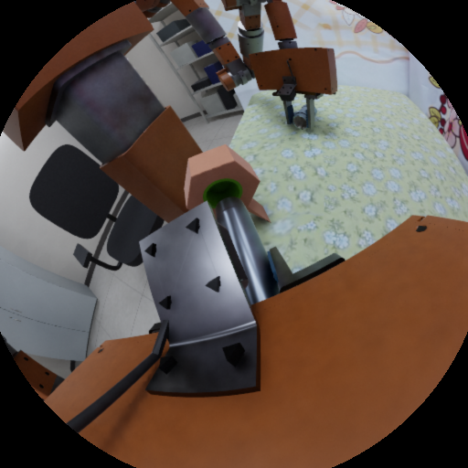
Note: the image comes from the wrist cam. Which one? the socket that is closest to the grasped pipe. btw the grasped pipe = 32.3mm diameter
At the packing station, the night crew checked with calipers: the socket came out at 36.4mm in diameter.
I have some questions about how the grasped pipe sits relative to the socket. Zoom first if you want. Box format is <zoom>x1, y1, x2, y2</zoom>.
<zoom>130, 100, 320, 290</zoom>
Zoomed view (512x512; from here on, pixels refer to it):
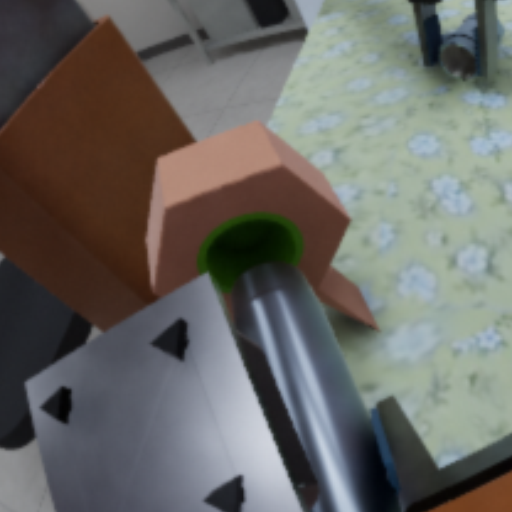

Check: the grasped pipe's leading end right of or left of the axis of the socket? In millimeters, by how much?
2 mm right

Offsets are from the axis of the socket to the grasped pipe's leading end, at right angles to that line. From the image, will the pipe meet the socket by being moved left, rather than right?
Yes

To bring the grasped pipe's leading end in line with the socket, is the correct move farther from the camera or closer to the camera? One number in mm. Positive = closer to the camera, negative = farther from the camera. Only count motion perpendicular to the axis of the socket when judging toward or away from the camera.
6

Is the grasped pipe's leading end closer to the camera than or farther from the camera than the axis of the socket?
farther

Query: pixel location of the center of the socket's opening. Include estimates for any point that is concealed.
x=251, y=256

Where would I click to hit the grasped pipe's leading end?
x=267, y=288

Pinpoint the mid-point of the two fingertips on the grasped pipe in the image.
x=331, y=465

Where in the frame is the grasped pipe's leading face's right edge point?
x=303, y=276

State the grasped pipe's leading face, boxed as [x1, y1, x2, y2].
[229, 259, 303, 315]

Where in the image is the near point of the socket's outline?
x=239, y=222

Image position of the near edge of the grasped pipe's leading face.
x=258, y=262

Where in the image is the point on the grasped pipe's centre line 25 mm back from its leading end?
x=285, y=337

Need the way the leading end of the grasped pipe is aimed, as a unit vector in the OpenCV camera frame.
[-0.27, -0.78, 0.56]

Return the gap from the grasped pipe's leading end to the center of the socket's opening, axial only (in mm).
13

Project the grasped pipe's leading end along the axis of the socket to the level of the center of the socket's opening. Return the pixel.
x=259, y=265
